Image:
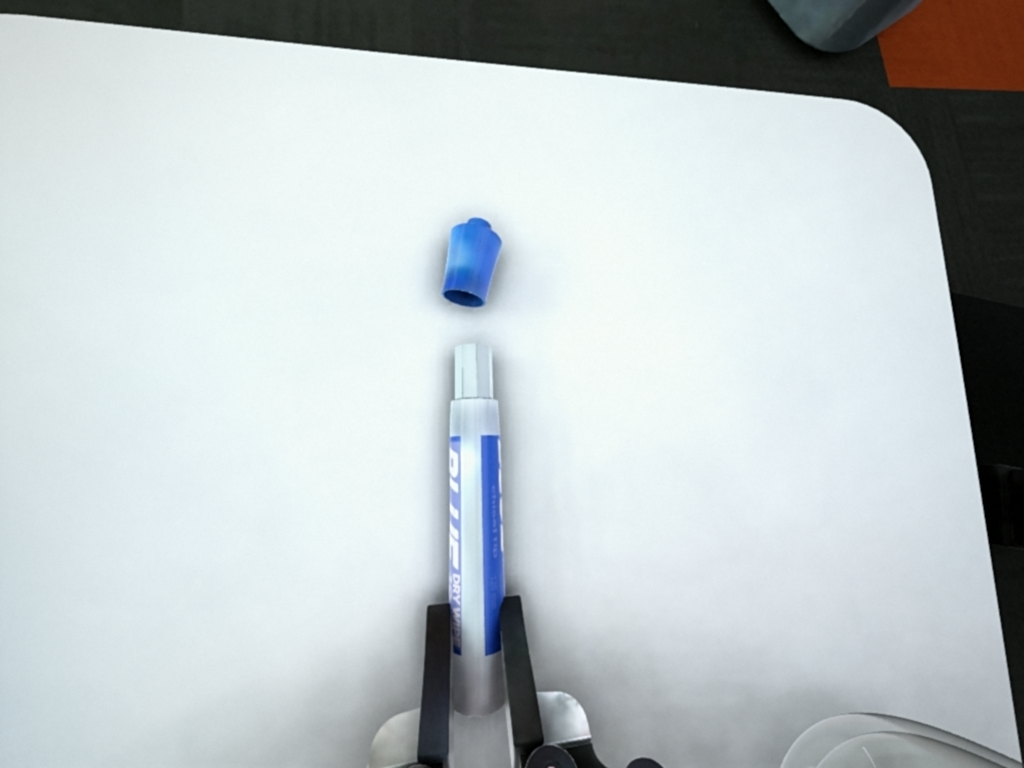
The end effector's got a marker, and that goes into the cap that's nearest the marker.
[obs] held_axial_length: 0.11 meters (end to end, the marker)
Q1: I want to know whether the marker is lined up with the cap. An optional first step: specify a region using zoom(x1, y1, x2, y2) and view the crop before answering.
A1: zoom(350, 230, 590, 470)
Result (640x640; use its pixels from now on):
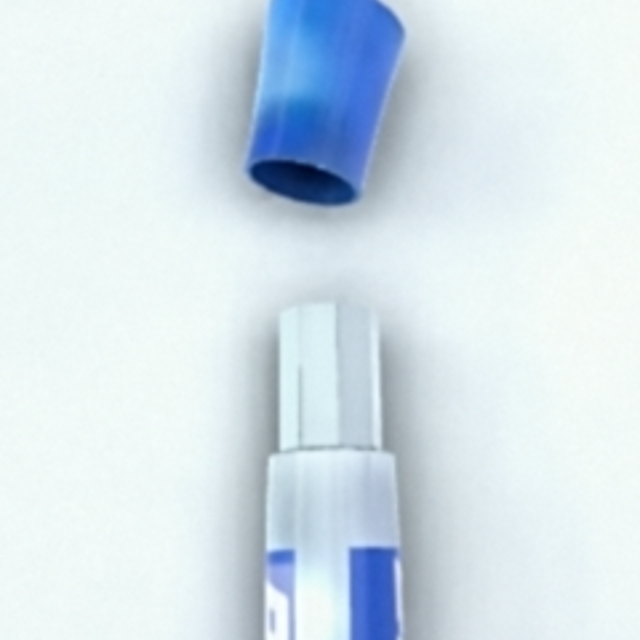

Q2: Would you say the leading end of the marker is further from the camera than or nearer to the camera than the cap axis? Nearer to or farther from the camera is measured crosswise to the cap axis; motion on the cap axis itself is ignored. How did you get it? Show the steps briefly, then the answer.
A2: Leading end at (329,315), cap at (303,183)
Gap along the axis ≈ 16.3 mm
Pushed straight in, it lands at (353,199)
Its miss has a component of 4.5 px further from the camera
Scale that way ≈ 2.63 px/mm
Offset = 4.5 / 2.63 = 1.7 mm
So: further

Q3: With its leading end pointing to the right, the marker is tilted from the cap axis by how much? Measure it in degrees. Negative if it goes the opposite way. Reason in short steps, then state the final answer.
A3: Leading end at (329,315)
30 mm back along its center line: (332,544)
If it were straight, that would be at (283,540)
The difference has a component of 49.1 px to the right
At about 7.9 px/mm, that's 49.1 / 7.9 = 6.2 mm
Its tail end leans asin(6.2 / 30) = 12° that way, so its leading end points to the left
So: -12

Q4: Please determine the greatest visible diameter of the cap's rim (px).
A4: 109

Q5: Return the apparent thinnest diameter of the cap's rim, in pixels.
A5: 37

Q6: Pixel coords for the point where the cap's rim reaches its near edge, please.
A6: (305,162)

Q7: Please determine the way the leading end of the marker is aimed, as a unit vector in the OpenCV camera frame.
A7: [-0.03, -0.99, 0.16]

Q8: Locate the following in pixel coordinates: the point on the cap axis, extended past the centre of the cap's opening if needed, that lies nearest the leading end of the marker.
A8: (277,300)
